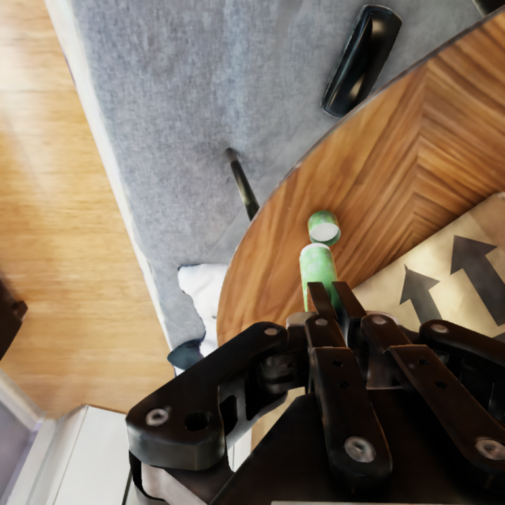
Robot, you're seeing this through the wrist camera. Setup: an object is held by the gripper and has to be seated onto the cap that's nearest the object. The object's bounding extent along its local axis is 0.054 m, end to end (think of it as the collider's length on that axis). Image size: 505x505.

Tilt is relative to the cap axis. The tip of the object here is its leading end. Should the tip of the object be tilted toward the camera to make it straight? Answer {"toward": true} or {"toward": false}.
{"toward": false}

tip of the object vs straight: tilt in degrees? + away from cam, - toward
-7.5°

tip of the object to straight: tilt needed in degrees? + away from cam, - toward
+7.5°

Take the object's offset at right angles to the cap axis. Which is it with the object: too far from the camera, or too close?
Too close to the camera, 4 mm.

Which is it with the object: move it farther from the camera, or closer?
Move it farther from the camera, 4 mm.

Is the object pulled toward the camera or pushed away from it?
pulled

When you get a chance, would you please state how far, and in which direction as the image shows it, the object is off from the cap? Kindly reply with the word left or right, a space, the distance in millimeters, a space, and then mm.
left 7 mm

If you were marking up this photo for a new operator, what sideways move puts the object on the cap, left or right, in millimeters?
Right, 7 mm
